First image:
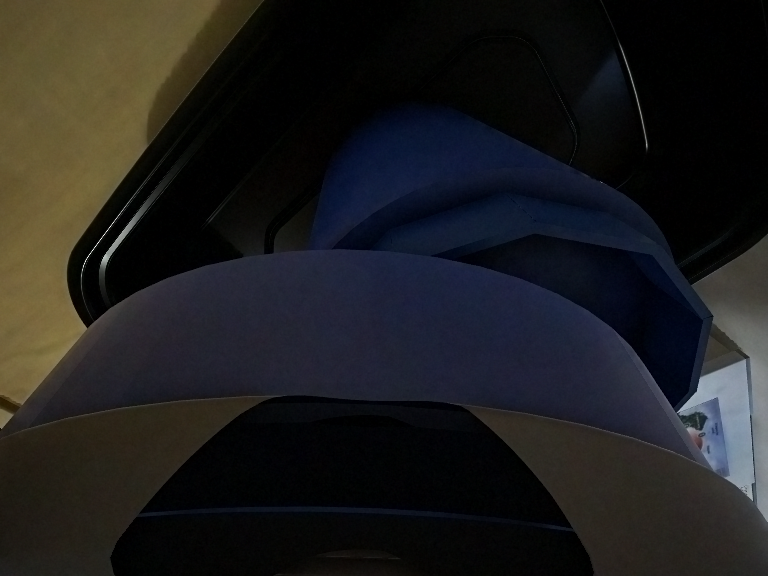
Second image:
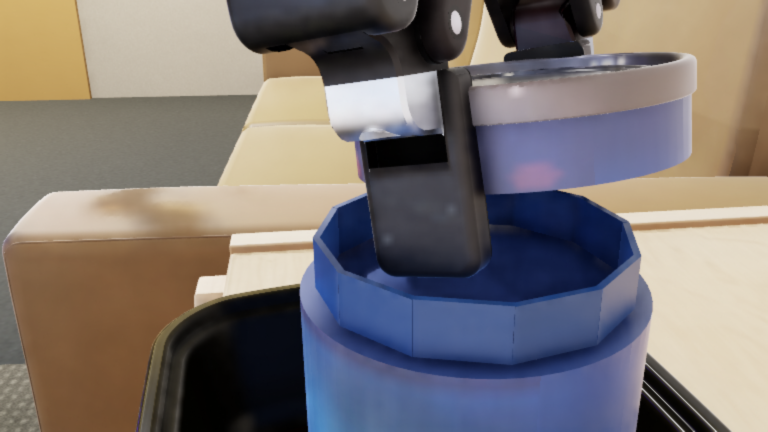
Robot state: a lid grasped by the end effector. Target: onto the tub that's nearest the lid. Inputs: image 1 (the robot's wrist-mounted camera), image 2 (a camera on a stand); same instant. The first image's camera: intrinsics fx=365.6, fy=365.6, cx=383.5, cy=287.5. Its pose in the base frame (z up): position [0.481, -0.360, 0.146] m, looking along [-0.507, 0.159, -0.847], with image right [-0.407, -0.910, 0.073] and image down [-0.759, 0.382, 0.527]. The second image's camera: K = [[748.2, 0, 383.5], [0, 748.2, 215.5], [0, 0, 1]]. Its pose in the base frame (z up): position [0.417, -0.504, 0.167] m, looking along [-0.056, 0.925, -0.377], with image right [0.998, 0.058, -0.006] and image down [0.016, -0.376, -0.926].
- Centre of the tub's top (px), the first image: (502, 410)
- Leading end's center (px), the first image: (362, 465)
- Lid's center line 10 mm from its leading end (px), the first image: (358, 551)
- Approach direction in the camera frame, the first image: [-0.07, -0.53, 0.85]
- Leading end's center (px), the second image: (517, 158)
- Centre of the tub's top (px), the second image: (474, 228)
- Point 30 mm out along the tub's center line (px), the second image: (480, 85)
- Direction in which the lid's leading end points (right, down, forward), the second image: [0.10, 0.97, 0.24]
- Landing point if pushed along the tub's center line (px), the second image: (515, 194)
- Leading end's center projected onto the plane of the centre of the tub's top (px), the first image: (361, 414)
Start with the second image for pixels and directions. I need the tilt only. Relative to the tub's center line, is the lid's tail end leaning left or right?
Left
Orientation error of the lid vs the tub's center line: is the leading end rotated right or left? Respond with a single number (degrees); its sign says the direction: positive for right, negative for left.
+7
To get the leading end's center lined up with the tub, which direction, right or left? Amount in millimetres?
Left, 8.4 mm
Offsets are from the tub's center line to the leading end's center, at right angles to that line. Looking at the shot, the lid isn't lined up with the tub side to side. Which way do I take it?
Left
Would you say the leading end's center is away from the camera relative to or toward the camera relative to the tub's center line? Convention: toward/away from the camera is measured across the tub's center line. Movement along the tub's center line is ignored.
Away
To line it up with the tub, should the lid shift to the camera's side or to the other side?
the camera's side
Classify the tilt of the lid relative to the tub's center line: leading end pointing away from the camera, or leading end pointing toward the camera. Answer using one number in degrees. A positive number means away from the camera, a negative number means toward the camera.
-7
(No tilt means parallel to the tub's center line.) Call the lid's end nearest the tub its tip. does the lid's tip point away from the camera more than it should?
no
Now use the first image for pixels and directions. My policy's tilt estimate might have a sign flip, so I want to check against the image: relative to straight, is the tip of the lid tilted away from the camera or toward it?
The tip is tilted toward the camera.
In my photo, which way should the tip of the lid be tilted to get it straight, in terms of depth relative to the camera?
Away from the camera
